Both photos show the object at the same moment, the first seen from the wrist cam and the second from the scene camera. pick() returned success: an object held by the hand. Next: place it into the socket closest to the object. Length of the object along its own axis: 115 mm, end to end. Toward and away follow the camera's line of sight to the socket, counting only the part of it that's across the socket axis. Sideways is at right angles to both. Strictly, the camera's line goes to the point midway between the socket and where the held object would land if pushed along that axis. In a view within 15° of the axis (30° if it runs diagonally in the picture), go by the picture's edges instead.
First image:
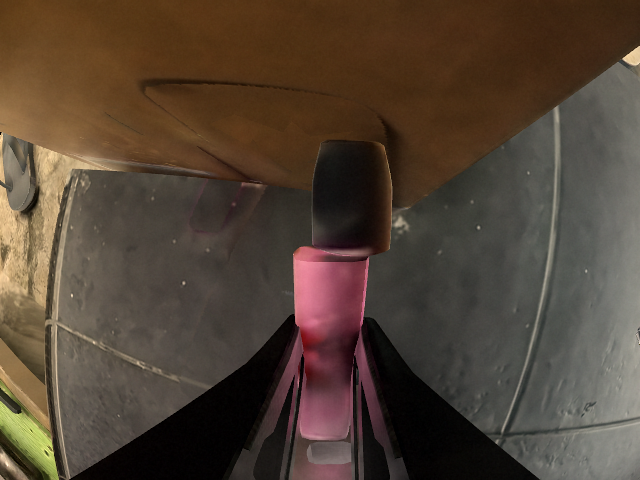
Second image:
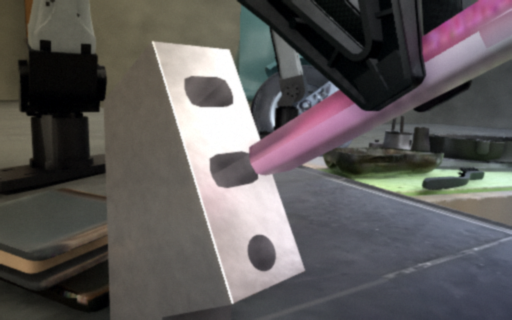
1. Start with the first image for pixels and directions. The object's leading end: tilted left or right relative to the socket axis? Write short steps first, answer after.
Leading end at (324, 430)
50 mm back along its center line: (327, 350)
If it were straight, that would be at (316, 352)
The difference has a component of 10.7 px right
At about 3.1 px/mm, that's 10.7 / 3.1 = 3.5 mm
Its tail end leans asin(3.5 / 50) = 4° that way, so its leading end points left
Answer: Left
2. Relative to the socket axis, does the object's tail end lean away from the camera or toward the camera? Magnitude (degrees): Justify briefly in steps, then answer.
Leading end at (324, 430)
50 mm back along its center line: (327, 350)
If it were straight, that would be at (316, 352)
The difference has a component of 1.3 px away from the camera
At about 2.15 px/mm, that's 1.3 / 2.15 = 0.6 mm
Its tail end leans asin(0.6 / 50) = 1° that way, so its leading end points toward the camera
Answer: Away, 1°
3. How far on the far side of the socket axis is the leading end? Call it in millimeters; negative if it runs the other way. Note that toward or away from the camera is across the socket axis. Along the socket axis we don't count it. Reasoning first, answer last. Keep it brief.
The first image: leading end at (324, 430), socket at (330, 452)
The second image: leading end at (272, 157), socket at (234, 169)
Let g be the gap along the axis, d the offset away from the first image's camera, and s the offset to the right in the first image
s ≈ -1.7 mm
In the first image it looks 10.3 mm out along the axis: 0.45 g + 0.89 d + 0.01 s = 10.3
In the second image it looks 12.9 mm out along the axis: 0.68 g - 0.13 d - 0.72 s = 12.9
Solving: g = 17.7 mm, d = 2.7 mm
Answer: 2.7
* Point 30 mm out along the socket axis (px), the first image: (327, 420)
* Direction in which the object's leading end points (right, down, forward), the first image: [-0.01, 0.91, 0.41]
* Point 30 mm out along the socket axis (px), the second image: (291, 136)
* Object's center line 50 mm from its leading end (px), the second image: (399, 89)
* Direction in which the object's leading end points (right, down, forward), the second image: [-0.58, 0.33, 0.75]
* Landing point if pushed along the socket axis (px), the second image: (240, 174)
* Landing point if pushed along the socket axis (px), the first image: (326, 448)
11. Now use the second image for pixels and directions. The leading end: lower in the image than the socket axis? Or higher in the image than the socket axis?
Lower
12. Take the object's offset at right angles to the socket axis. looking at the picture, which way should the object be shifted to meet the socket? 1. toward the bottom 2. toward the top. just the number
2
